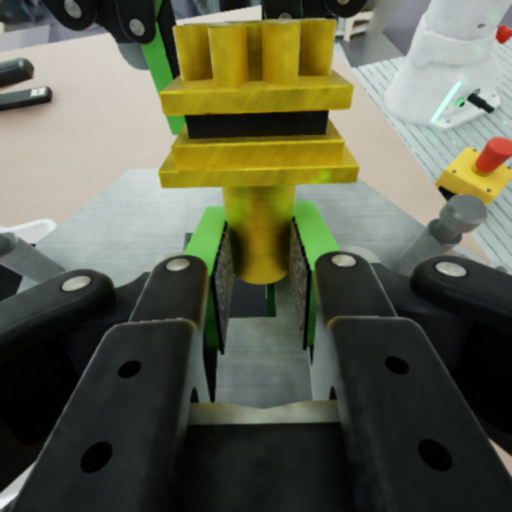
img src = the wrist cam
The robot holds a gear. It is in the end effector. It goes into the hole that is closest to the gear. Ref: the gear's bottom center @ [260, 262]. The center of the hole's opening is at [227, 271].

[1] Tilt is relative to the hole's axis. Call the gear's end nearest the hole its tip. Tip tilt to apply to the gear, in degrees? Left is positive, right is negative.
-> -4°

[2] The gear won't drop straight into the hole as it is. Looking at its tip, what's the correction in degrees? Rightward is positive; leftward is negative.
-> +4°

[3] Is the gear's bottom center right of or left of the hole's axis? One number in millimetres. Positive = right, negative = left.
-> 13.0

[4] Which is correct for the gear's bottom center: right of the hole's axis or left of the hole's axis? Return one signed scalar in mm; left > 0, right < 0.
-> -13.0

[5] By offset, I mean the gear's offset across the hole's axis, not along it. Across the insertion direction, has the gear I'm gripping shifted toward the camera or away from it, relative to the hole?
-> It has shifted toward the camera.

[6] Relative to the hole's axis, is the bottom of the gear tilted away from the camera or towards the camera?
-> Towards

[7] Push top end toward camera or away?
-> toward
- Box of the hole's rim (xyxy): [175, 230, 276, 319]
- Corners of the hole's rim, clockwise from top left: [185, 233], [272, 230], [276, 317], [175, 319]
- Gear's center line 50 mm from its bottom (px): [256, 114]
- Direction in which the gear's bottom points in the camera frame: [0.03, 0.76, 0.65]
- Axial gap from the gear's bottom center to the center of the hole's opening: 7.3 mm
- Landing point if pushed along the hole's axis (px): [261, 271]
